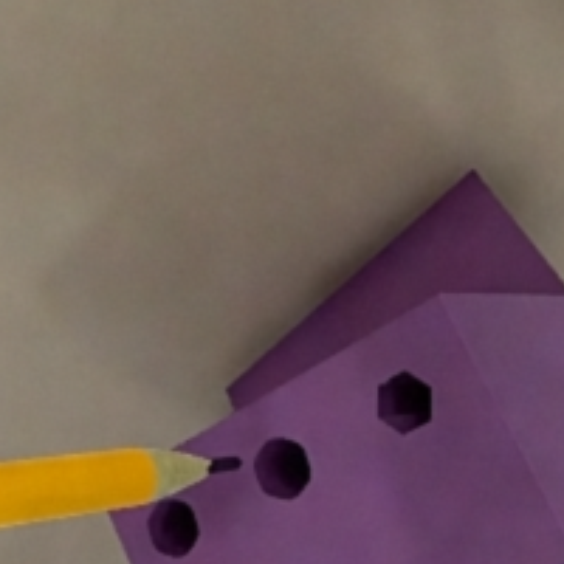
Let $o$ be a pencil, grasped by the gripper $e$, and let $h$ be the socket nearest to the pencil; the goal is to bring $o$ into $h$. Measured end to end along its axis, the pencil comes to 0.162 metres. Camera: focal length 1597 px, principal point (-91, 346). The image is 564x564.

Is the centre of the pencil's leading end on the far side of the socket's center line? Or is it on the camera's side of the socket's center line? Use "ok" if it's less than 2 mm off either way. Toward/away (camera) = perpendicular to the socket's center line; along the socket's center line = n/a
far side
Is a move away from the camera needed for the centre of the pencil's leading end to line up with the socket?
no
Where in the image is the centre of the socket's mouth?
(282, 468)
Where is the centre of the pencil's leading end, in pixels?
(239, 462)
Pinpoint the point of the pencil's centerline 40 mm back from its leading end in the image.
(71, 485)
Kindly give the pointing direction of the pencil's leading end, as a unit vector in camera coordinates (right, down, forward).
[0.67, -0.02, 0.74]
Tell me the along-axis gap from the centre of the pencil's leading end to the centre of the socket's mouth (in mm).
3 mm
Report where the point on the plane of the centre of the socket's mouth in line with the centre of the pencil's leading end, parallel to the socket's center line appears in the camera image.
(249, 461)
